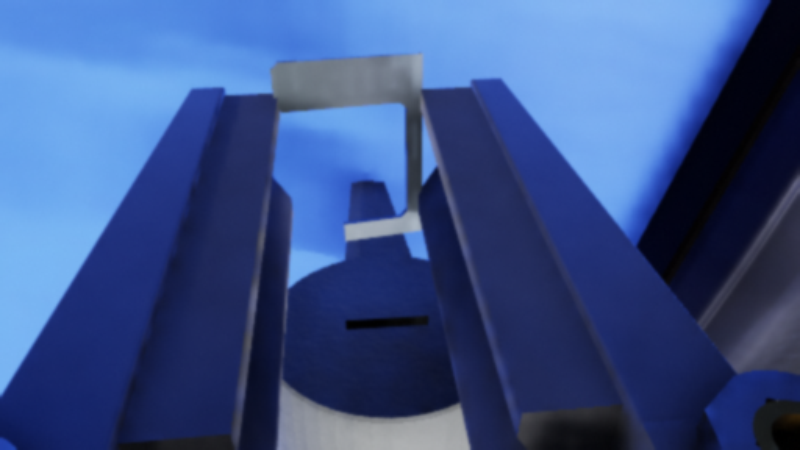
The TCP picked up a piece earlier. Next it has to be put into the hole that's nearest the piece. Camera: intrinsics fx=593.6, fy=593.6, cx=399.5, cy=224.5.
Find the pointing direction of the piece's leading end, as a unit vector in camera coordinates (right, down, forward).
[0.01, 0.89, 0.45]
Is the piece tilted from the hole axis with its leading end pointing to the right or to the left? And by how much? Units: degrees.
right, 1 degree
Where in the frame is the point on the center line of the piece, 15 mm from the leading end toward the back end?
(381, 148)
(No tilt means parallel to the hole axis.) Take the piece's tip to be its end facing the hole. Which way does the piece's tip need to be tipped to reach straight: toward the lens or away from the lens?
Away from the lens, by 4°.
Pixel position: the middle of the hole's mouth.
(388, 322)
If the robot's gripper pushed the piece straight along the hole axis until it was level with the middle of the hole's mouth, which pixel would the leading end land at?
(383, 305)
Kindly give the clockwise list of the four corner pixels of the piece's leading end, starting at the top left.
(344, 238), (419, 228), (421, 230), (345, 241)
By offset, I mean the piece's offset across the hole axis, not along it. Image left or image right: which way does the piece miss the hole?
Image left
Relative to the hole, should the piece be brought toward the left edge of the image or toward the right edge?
It should be brought toward the right edge.
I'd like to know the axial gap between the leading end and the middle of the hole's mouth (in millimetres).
14.8 mm
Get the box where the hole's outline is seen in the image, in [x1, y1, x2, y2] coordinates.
[345, 315, 430, 329]
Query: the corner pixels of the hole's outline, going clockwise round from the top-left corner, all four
(345, 320), (428, 315), (430, 324), (346, 329)
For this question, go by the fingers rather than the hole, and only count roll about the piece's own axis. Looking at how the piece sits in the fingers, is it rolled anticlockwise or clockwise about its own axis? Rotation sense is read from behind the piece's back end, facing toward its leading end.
anticlockwise
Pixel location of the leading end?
(383, 234)
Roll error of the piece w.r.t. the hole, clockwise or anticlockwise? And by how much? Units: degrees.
anticlockwise, 10 degrees
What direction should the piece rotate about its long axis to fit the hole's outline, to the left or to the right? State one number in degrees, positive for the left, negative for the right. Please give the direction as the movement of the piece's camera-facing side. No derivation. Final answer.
10
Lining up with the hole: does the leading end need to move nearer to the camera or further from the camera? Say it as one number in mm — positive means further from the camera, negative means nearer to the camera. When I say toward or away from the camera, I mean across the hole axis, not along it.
-4.8
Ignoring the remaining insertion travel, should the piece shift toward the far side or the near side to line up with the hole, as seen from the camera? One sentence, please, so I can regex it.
It should shift toward the near side.
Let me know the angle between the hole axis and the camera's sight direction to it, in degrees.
50 degrees
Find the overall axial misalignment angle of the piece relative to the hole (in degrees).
4 degrees
